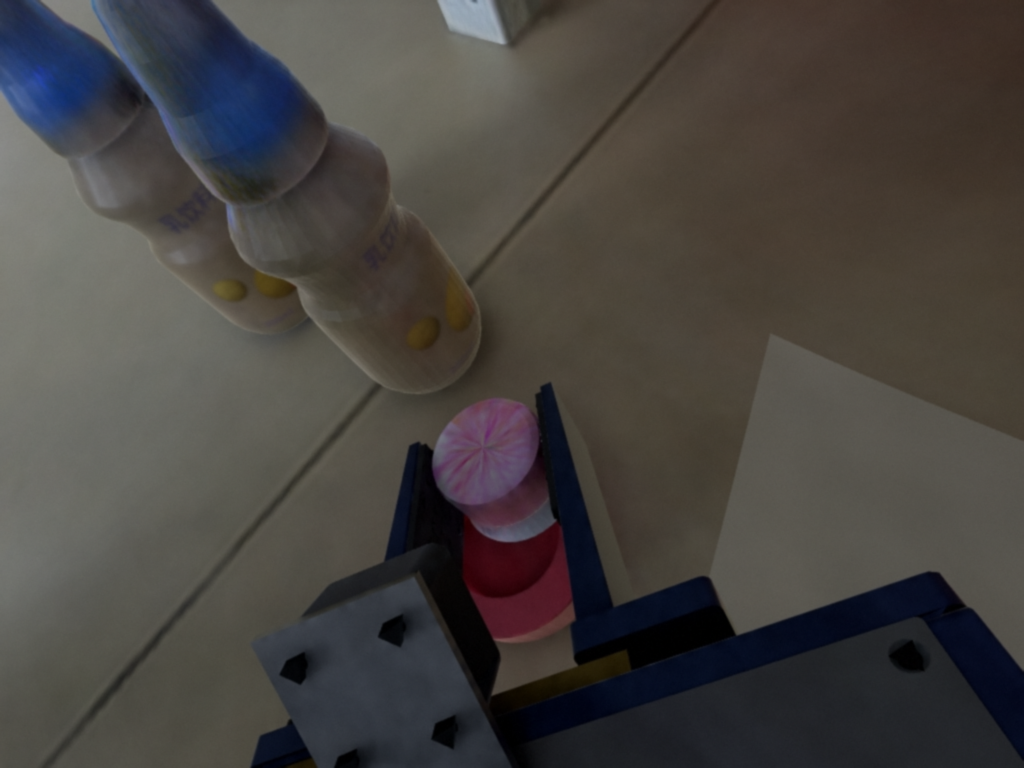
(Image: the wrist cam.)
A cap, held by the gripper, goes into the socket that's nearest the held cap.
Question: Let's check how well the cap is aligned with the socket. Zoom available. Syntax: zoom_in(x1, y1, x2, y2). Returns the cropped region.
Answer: zoom_in(380, 360, 690, 670)
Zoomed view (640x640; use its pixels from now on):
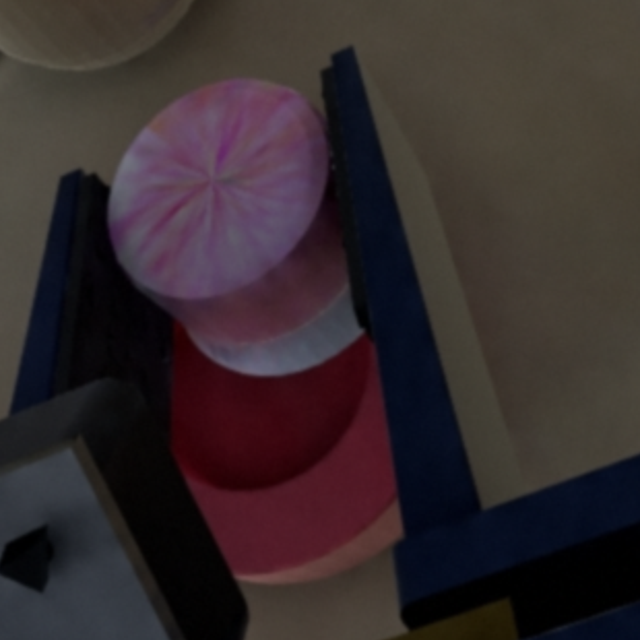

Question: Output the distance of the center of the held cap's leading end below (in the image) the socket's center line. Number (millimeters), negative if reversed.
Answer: -12

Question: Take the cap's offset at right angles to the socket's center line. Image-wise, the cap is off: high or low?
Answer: High

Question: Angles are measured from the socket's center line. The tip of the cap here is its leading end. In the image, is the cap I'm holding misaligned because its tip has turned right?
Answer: Yes

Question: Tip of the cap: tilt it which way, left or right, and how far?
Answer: 6° to the left

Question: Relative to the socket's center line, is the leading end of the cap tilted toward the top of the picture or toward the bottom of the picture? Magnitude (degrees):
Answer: 8° down

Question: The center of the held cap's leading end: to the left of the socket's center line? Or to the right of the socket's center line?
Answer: Right

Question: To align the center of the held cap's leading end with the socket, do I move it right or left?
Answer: Left
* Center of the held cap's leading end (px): (285, 254)
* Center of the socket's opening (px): (247, 358)
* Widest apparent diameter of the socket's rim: 258 px
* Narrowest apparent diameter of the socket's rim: 233 px
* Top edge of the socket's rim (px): (248, 237)
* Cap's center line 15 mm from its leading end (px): (244, 212)
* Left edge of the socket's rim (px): (130, 367)
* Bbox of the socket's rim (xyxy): [131, 236, 369, 490]
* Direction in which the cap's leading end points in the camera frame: [0.41, 0.53, 0.75]
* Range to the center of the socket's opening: 22.2 cm

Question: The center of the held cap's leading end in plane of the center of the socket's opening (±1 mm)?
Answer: No
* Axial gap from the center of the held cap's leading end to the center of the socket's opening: 17 mm
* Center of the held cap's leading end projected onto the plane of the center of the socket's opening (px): (316, 284)
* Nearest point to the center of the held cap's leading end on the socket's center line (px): (210, 334)
